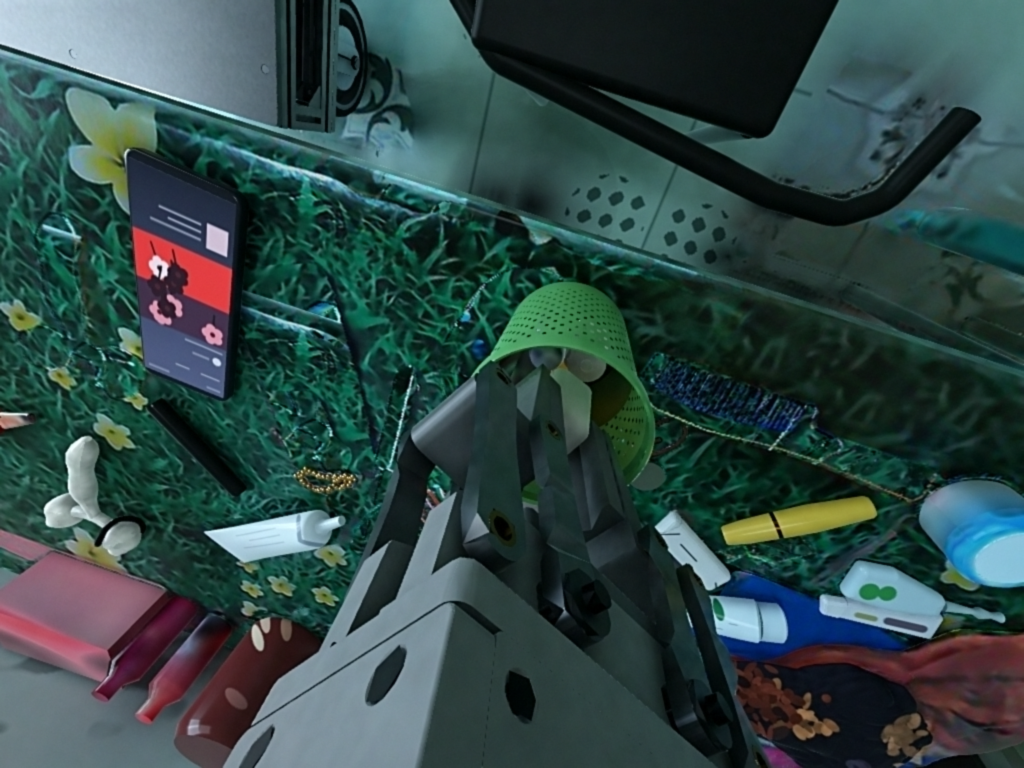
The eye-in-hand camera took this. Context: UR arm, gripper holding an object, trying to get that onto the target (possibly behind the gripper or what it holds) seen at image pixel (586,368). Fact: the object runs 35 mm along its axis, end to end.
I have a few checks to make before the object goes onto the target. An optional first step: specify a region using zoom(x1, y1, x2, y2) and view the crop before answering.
zoom(510, 330, 610, 430)
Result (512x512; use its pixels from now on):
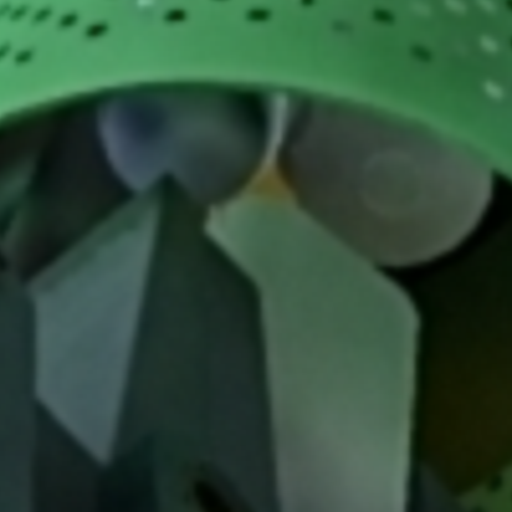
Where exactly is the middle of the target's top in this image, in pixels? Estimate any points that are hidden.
[391, 198]
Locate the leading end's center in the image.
[276, 317]
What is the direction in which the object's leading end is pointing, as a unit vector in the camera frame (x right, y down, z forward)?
[0.19, -0.47, 0.86]
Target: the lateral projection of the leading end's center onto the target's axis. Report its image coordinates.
[386, 333]
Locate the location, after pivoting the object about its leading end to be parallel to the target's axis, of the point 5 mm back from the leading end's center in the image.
[272, 344]
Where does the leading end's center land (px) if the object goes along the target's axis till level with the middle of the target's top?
[293, 185]
